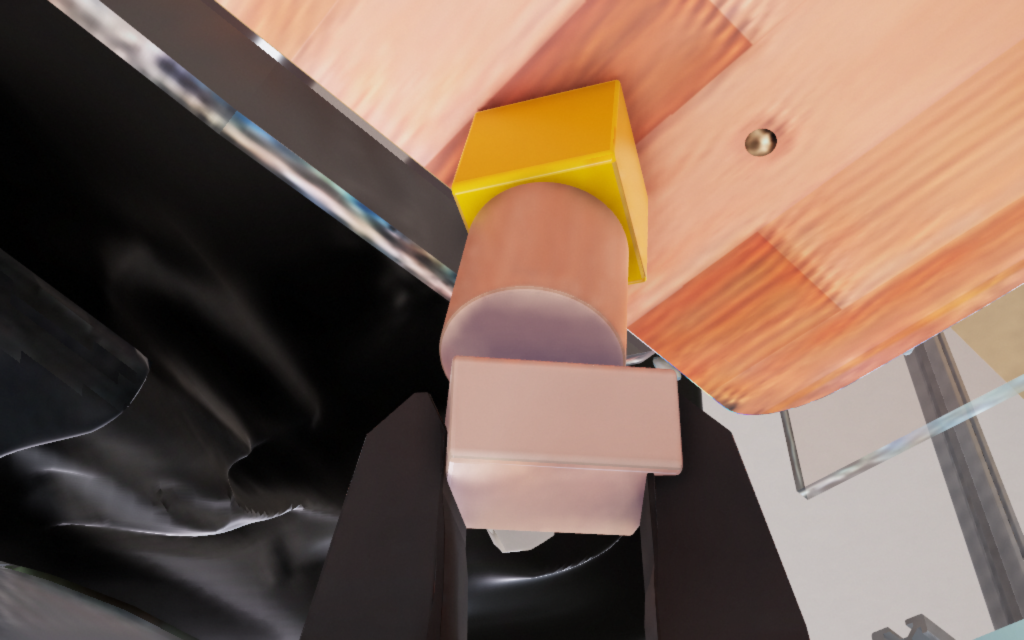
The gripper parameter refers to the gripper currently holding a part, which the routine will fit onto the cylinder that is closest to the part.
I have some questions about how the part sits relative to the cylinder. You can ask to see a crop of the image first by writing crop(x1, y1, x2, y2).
crop(290, 170, 760, 640)
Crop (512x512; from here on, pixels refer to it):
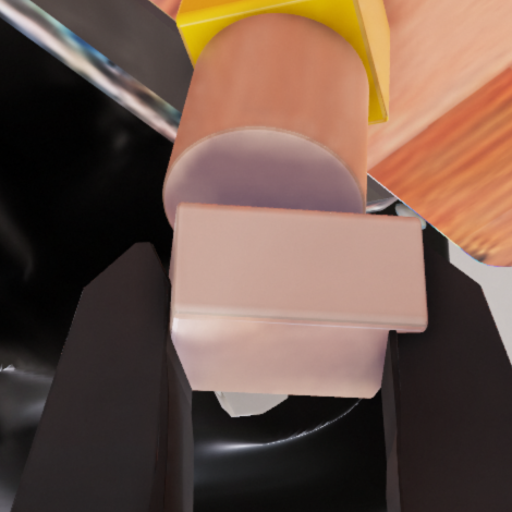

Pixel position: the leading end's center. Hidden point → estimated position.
(283, 256)

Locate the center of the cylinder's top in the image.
(262, 209)

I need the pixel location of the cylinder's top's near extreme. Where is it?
(272, 128)

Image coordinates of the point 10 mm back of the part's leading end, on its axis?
(283, 327)

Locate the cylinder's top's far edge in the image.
(254, 280)

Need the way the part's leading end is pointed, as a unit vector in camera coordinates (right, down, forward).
[0.02, -0.87, 0.50]

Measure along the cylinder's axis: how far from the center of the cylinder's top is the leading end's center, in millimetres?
9.5 mm

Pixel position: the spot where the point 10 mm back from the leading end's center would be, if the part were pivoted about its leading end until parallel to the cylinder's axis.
(276, 312)

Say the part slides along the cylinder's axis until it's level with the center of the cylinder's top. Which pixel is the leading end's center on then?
(288, 208)

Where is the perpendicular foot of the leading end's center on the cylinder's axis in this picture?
(256, 256)

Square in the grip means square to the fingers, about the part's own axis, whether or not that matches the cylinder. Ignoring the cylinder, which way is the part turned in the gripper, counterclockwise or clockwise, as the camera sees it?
It's turned clockwise in the gripper.

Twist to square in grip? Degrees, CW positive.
-10.7°

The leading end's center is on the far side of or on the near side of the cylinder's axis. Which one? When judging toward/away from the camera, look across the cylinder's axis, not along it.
Near side

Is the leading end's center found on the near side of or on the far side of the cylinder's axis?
Near side

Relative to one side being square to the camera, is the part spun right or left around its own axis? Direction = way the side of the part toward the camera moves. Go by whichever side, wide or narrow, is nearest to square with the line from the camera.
Right

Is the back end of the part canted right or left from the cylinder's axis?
Right

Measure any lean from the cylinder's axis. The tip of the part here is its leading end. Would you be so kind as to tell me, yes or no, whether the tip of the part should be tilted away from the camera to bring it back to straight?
Yes
